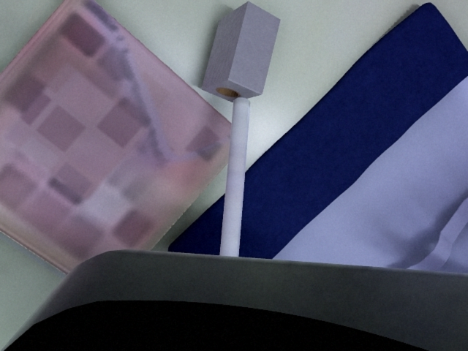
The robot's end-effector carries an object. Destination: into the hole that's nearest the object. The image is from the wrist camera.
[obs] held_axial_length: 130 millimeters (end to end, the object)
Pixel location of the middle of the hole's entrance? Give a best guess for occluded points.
[228, 92]

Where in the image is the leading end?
[242, 99]

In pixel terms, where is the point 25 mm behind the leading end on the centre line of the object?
[237, 155]

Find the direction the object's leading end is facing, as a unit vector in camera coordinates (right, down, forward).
[0.08, -0.96, 0.25]

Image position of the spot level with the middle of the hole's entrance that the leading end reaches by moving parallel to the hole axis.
[243, 93]

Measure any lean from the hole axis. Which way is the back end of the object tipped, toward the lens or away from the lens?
Toward the lens

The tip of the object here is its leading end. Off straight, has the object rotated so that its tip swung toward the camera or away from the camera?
Away from the camera

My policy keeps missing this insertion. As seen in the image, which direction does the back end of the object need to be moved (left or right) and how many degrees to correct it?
Left, 8 degrees

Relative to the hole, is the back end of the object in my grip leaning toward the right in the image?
Yes

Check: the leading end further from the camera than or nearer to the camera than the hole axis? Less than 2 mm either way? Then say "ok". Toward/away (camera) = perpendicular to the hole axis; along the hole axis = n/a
nearer
